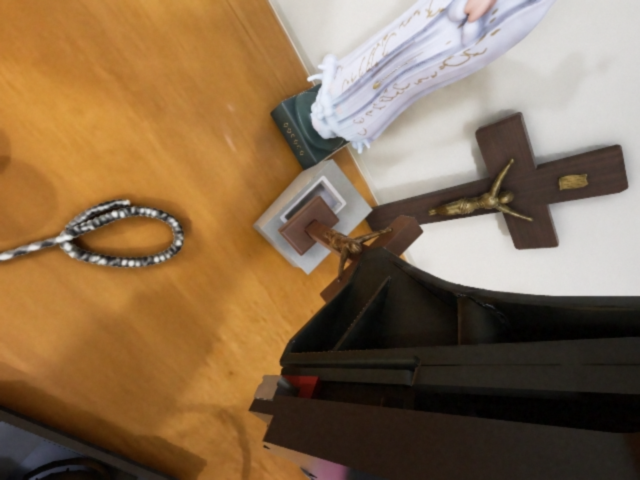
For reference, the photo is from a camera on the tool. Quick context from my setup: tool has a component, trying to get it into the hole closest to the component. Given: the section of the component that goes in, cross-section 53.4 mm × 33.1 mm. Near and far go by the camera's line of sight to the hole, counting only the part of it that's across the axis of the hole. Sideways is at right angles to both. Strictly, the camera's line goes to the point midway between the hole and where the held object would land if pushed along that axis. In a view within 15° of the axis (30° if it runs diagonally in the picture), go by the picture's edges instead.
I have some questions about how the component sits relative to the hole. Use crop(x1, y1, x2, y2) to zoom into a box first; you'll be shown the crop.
crop(230, 120, 400, 290)
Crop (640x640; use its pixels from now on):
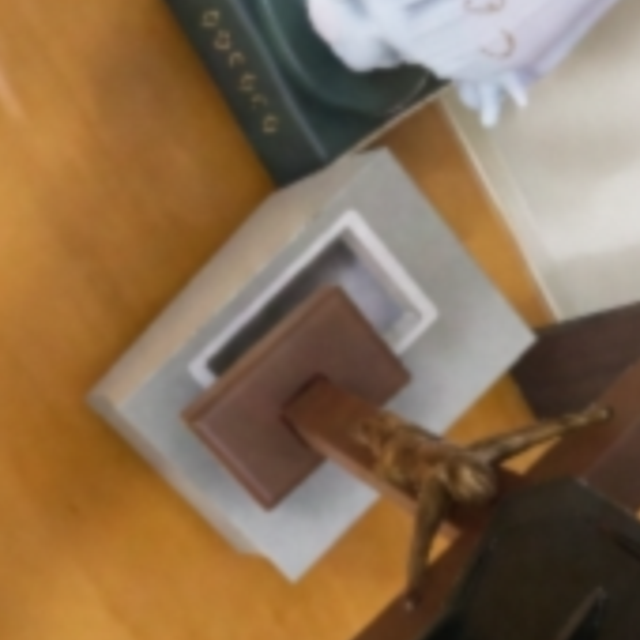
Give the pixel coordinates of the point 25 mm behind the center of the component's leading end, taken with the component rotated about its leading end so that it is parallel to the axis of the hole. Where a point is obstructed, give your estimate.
(316, 407)
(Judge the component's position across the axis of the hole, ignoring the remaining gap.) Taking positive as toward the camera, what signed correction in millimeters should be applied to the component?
-4 mm
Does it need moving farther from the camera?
Yes.
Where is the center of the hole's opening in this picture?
(317, 340)
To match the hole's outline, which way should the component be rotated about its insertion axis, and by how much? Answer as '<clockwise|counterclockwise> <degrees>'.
counterclockwise 2
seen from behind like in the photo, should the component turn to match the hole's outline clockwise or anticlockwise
anticlockwise
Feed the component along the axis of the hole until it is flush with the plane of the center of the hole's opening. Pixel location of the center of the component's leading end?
(282, 389)
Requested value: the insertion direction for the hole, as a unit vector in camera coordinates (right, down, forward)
[-0.30, -0.19, 0.93]
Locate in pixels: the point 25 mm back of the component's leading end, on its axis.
(317, 406)
